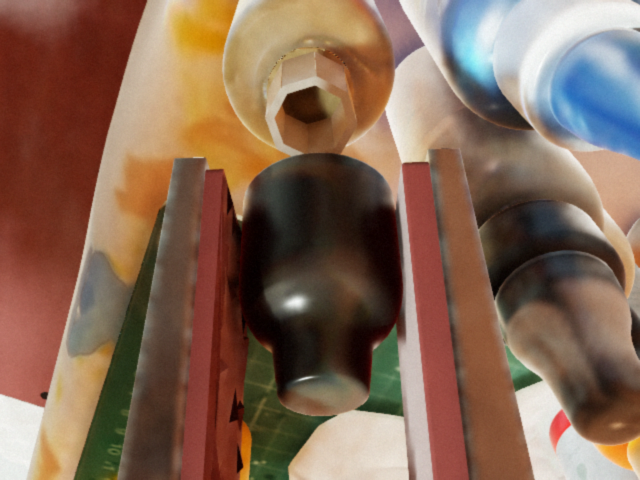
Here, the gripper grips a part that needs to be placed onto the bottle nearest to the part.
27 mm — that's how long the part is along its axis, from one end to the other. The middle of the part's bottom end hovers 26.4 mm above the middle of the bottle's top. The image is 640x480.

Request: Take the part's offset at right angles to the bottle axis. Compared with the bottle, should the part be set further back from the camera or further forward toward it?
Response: Further forward
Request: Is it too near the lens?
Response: No
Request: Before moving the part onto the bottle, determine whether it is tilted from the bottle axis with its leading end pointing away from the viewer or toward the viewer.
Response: toward
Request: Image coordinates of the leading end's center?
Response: (318, 204)
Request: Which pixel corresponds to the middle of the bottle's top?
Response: (311, 121)
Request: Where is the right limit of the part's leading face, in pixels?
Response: (393, 201)
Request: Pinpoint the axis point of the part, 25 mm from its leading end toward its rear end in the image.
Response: (324, 380)
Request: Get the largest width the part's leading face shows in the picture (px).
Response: 150 px
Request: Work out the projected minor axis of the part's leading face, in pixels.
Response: 100 px
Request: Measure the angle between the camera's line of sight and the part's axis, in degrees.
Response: 48.4 deg
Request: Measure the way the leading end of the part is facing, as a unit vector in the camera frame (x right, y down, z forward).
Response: [-0.02, -0.78, 0.62]
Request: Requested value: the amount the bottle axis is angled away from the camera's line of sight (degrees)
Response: 21.1 deg
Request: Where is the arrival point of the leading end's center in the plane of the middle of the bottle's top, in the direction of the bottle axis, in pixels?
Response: (314, 128)
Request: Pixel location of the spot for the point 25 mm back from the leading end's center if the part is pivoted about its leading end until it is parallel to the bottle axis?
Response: (325, 326)
